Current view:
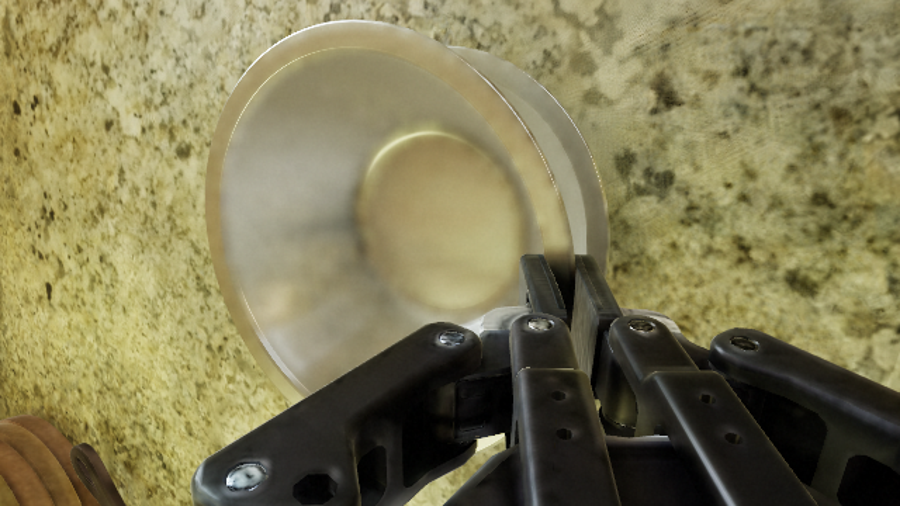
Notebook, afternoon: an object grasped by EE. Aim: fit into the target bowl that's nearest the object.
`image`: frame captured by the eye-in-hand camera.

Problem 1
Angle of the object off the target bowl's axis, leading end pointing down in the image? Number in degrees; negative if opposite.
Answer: -5
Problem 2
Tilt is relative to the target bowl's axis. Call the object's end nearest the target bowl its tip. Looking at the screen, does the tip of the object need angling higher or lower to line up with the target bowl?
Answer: Lower
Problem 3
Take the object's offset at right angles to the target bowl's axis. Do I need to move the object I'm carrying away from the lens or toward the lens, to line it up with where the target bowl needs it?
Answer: I need to move it away from the lens.
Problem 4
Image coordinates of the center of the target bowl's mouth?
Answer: (432, 231)
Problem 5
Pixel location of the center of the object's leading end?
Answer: (438, 225)
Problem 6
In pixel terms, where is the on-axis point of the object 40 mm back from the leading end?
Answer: (373, 252)
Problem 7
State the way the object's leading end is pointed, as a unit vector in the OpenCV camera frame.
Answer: [0.51, -0.25, 0.82]
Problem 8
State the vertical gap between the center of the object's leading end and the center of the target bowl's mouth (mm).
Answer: 8.5 mm
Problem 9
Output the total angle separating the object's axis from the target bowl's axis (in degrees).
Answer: 5°
